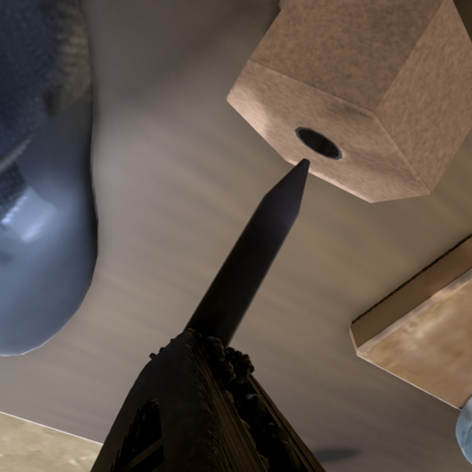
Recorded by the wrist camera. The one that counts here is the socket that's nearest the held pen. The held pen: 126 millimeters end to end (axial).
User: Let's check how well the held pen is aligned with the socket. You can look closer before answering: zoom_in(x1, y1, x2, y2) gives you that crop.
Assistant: zoom_in(190, 40, 420, 270)
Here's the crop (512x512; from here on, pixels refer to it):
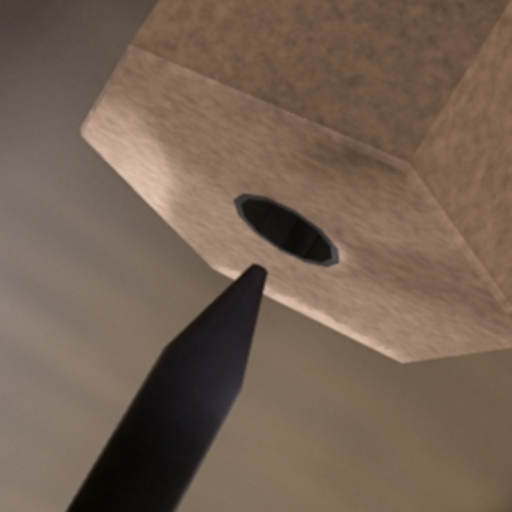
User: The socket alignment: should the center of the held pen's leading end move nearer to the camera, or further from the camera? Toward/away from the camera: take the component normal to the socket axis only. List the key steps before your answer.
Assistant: Leading end at [259, 269], socket at [286, 231]
Gap along the axis ≈ 5.8 mm
Pushed straight in, it lands at [288, 222]
Its miss has a component of 8.4 px nearer to the camera
Scale that way ≈ 3.3 px/mm
Offset = 8.4 / 3.3 = 2.5 mm
So: further
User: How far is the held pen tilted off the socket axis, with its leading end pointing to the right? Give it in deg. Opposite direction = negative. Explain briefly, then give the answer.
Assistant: Leading end at [259, 269]
20 mm back along its center line: [167, 430]
If it were straight, that would be at [156, 430]
The difference has a component of 9.3 px to the right
At about 9.97 px/mm, that's 9.3 / 9.97 = 0.9 mm
Its rear end leans asin(0.9 / 20) = 3° that way, so its leading end points to the left
So: -3
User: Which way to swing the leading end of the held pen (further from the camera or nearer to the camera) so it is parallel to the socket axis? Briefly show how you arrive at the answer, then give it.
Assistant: If it were straight, the held pen would be seen about 73° from end-on
It's seen about 65° from end-on
Its rear end leans 73 - 65 = 8° nearer to the camera, so its leading end points further from the camera
So: nearer
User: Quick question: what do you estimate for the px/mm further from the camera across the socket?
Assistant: 3.2
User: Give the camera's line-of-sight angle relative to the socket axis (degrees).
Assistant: 70
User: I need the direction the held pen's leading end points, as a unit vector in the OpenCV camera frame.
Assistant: [0.49, -0.84, 0.23]
